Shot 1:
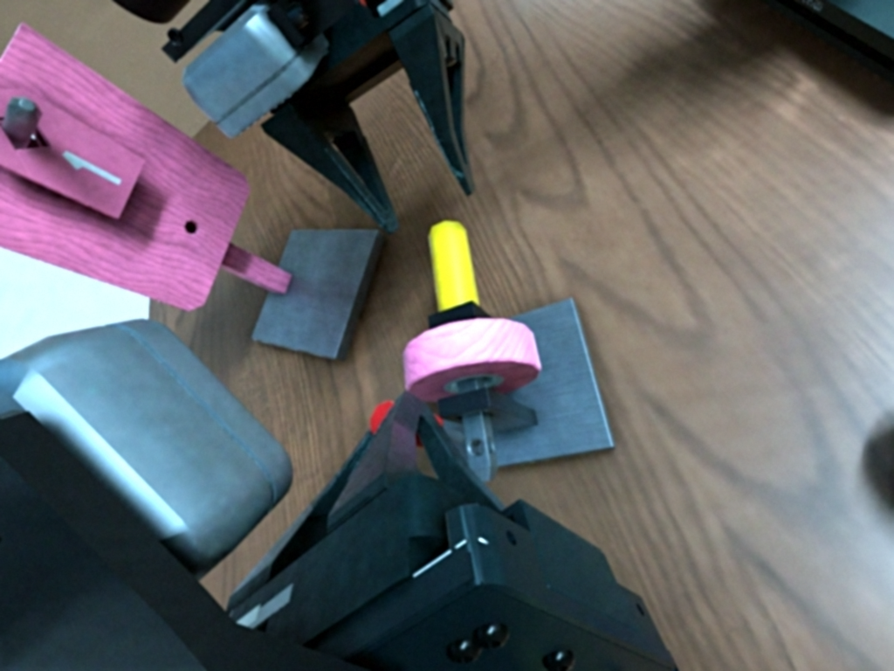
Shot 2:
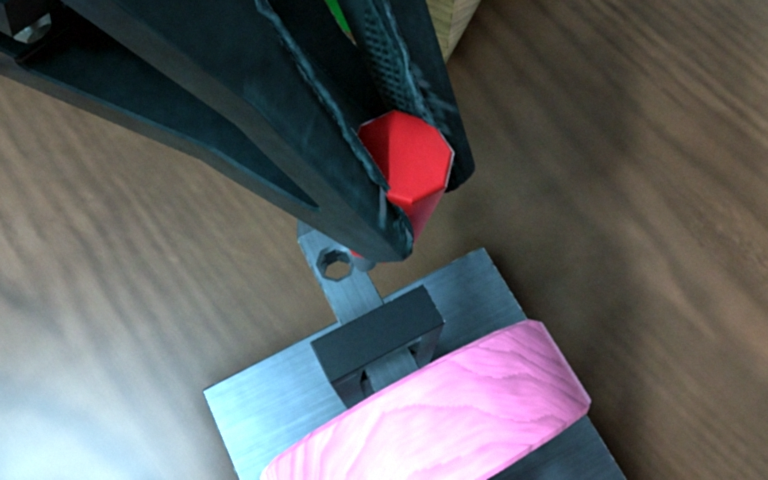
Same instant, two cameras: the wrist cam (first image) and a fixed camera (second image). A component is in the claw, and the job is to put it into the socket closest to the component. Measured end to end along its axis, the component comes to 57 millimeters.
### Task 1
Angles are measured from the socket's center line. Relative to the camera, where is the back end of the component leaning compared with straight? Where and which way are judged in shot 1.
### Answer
Away from the camera
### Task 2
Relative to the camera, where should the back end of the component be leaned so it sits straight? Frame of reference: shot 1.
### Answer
Toward the camera
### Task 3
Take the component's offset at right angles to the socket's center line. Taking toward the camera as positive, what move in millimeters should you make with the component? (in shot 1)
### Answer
6 mm
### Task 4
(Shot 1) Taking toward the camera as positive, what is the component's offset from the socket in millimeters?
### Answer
-6 mm
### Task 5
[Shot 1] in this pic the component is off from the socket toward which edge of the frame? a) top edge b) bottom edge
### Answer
a
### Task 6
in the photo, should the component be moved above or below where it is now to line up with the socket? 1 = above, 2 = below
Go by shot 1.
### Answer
2
